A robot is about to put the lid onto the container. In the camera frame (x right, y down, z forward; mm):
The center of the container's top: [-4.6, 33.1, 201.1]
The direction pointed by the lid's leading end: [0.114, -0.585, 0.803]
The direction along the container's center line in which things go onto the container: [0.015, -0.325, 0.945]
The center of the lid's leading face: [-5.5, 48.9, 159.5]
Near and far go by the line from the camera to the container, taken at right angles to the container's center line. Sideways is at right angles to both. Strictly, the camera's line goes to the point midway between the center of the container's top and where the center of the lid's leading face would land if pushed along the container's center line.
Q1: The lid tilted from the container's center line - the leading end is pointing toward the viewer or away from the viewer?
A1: Toward
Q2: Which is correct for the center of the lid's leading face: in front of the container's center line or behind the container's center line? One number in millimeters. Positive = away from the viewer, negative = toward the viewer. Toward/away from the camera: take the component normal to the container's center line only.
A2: 1
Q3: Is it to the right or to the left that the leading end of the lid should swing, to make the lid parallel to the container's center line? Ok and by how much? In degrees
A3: Left, 4°
